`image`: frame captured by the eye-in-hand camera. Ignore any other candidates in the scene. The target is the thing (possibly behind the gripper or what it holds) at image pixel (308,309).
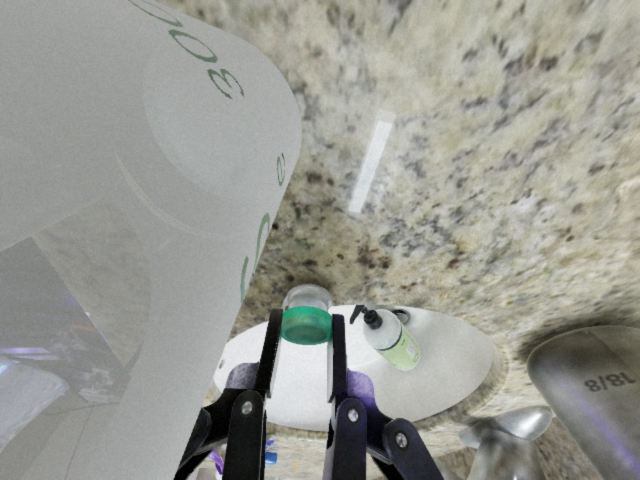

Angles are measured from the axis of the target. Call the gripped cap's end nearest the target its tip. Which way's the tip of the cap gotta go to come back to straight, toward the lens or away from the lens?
Away
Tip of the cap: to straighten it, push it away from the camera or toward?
Away
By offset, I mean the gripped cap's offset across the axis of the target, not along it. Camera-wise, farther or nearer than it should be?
Nearer
